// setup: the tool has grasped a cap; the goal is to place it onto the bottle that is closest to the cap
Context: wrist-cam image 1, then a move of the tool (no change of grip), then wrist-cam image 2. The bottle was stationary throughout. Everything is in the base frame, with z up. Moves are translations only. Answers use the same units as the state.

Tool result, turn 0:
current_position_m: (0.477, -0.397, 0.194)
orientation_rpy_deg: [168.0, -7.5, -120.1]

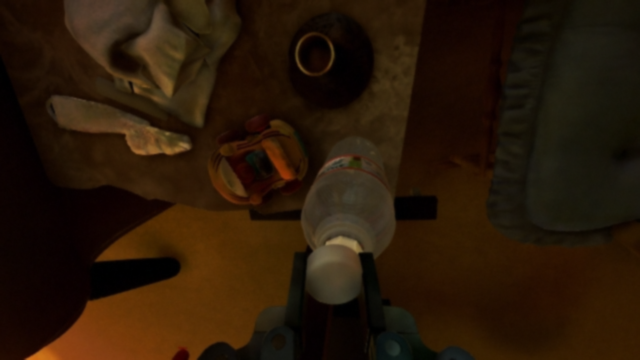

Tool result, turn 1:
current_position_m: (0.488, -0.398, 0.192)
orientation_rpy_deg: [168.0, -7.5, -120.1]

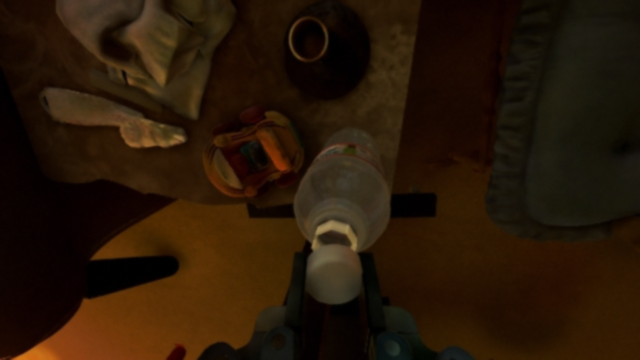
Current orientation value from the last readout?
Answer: [168.0, -7.5, -120.1]
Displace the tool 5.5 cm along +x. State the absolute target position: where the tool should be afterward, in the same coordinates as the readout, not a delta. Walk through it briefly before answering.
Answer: Now at (0.488, -0.398, 0.192)
Move by (0.055, 0.000, 0.000)
x: 0.488 + 0.055 = 0.543
y: -0.398 + 0.000 = -0.398
z: 0.192 + 0.000 = 0.192
=> (0.543, -0.398, 0.192)
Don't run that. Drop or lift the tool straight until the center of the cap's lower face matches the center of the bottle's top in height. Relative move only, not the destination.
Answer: (0.000, 0.000, -0.005)
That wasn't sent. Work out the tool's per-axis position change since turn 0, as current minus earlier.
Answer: (0.011, -0.001, -0.002)
